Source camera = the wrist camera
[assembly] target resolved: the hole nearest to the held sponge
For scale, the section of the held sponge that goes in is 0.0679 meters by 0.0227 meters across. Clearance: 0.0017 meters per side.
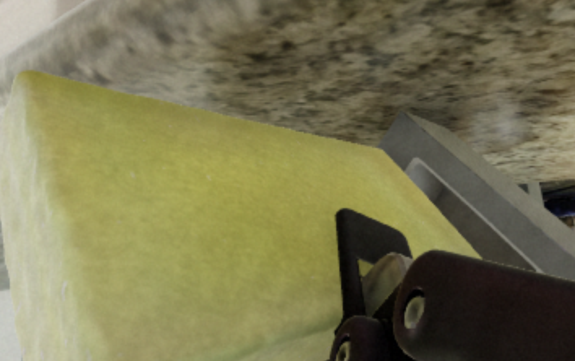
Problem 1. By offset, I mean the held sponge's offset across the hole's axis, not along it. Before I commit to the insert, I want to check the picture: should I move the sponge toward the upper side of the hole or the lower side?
Move it toward the lower side in the picture.
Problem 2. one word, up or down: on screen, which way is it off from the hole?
up
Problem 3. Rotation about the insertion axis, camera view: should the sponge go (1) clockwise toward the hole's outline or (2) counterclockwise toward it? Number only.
2
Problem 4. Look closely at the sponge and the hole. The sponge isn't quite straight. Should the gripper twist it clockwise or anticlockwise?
anticlockwise
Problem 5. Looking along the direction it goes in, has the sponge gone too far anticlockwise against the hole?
No
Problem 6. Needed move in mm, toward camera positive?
3.4 mm
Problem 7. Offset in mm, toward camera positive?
-3.4 mm
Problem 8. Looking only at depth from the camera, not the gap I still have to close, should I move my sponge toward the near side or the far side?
Toward the near side.
